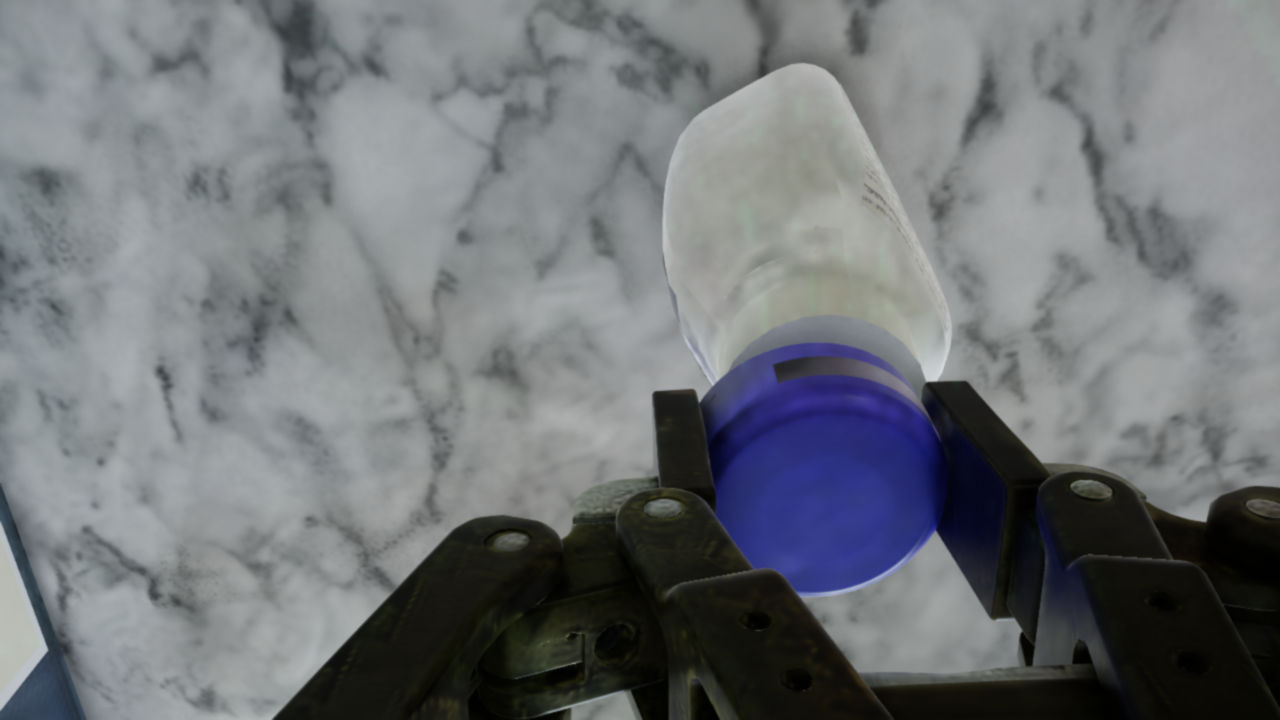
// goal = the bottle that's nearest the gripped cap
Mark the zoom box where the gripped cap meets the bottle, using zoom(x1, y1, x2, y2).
zoom(600, 290, 990, 680)
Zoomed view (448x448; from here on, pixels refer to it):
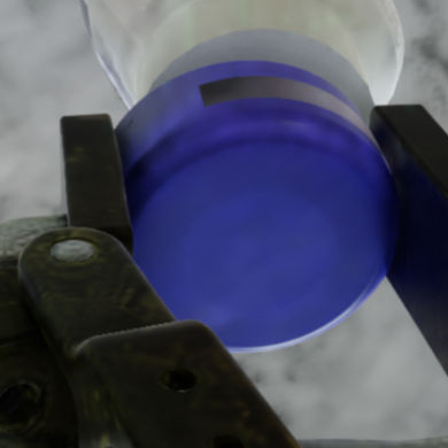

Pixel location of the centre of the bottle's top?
(256, 135)

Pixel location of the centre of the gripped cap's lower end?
(234, 177)

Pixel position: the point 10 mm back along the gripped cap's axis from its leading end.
(246, 216)

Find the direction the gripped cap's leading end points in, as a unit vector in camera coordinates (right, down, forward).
[-0.03, -0.47, 0.88]

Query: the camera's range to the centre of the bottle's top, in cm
18.2 cm

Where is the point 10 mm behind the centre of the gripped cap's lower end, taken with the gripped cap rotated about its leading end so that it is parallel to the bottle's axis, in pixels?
(239, 215)

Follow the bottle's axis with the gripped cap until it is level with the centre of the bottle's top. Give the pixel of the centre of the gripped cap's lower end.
(230, 141)

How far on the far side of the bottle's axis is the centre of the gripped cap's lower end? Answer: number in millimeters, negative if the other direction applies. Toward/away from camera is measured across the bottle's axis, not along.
+0.5

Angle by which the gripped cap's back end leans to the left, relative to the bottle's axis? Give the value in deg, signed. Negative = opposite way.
-5.8

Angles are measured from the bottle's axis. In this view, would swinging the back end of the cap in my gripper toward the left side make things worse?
No

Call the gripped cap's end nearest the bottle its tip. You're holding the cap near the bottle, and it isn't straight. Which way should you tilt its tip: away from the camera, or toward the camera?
away

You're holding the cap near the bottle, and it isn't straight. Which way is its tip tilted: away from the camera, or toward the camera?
toward
